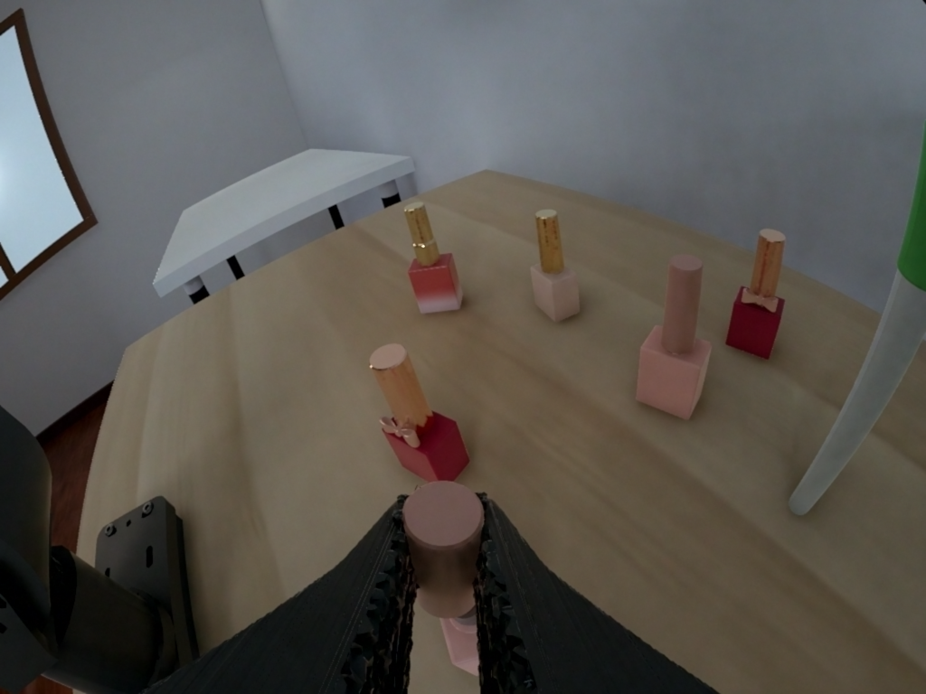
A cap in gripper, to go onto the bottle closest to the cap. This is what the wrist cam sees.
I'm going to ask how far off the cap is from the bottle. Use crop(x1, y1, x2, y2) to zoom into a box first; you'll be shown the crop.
crop(350, 490, 510, 650)
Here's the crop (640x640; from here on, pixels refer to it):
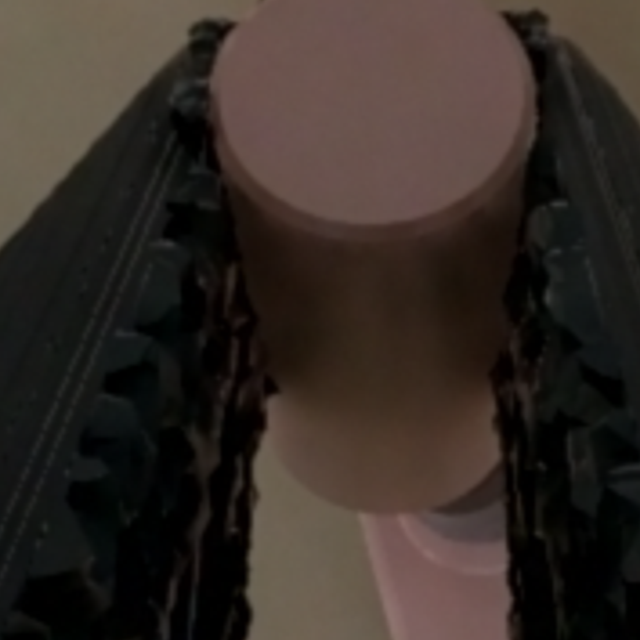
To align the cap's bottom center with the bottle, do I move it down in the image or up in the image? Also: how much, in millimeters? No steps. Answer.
0.5 mm down
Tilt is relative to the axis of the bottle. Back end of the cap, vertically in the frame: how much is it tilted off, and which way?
2°, up
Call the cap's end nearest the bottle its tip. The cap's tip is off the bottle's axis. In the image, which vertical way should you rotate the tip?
Up
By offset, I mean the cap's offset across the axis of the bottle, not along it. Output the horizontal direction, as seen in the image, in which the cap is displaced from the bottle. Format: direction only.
left
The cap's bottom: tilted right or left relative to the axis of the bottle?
Left
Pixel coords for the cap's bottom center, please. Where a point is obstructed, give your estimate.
(388, 399)
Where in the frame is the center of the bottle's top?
(457, 454)
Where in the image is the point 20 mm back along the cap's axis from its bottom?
(381, 289)
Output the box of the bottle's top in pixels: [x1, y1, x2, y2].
[390, 392, 524, 517]
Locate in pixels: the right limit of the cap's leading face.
(516, 400)
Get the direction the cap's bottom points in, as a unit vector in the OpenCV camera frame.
[-0.01, 0.80, 0.61]
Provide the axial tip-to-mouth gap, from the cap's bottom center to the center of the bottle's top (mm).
13.0
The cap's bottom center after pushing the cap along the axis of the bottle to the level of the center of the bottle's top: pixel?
(431, 449)
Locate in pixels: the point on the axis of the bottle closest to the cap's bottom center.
(416, 405)
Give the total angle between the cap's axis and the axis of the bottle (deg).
13
